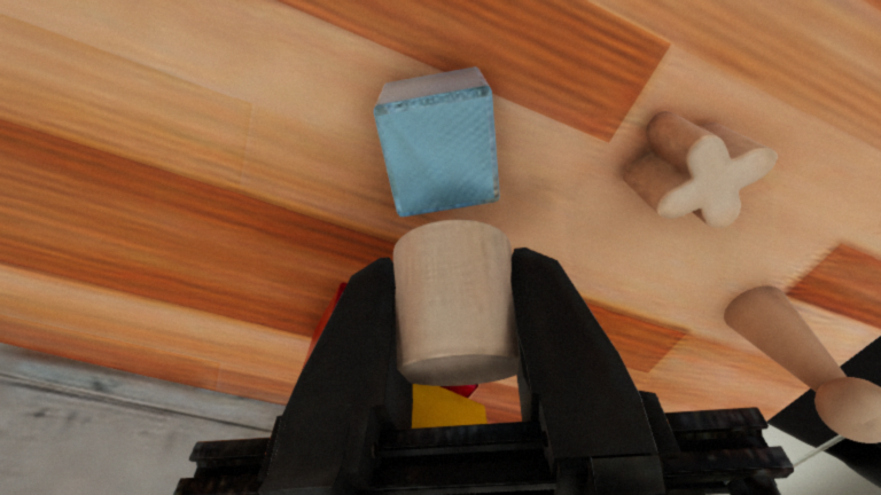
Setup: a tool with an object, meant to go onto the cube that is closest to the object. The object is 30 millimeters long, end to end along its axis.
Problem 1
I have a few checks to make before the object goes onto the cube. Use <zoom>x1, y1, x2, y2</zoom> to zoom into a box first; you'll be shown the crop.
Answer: <zoom>180, 0, 640, 460</zoom>
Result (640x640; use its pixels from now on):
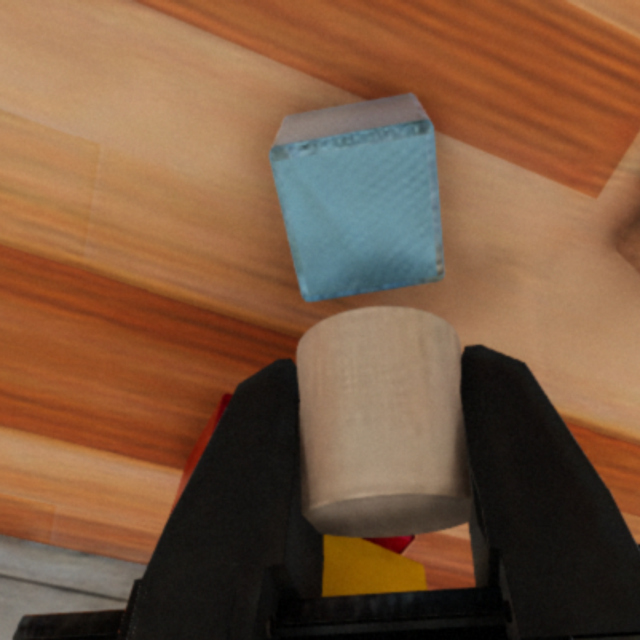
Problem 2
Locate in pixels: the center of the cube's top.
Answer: (362, 221)
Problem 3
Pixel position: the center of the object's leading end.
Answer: (378, 348)
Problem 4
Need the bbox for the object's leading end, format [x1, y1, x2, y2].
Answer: [297, 303, 458, 384]
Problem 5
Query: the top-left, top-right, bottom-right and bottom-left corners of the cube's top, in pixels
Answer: (264, 151), (433, 121), (448, 282), (303, 306)
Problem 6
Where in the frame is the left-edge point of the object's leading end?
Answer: (297, 355)
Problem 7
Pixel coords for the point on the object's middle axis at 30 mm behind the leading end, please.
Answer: (390, 518)
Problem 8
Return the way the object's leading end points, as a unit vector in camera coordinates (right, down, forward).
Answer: [-0.05, -0.87, 0.49]
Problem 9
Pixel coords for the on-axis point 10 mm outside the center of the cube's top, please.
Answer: (365, 243)
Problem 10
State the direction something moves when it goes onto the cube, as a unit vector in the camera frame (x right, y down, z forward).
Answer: [-0.04, -0.54, 0.84]
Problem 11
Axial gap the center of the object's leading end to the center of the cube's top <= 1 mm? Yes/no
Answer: No
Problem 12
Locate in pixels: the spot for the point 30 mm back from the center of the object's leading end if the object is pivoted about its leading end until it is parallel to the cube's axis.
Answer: (391, 470)
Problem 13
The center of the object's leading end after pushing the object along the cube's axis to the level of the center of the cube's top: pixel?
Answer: (373, 309)
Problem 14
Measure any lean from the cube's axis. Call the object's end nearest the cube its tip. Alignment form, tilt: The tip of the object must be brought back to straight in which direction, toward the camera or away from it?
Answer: The tip must be brought back 27° away from the camera.
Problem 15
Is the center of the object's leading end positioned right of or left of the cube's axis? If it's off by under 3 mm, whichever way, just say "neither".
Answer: neither
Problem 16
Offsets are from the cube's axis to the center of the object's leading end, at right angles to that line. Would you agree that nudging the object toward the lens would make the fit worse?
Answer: No
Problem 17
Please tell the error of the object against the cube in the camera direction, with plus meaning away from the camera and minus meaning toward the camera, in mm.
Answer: +19 mm
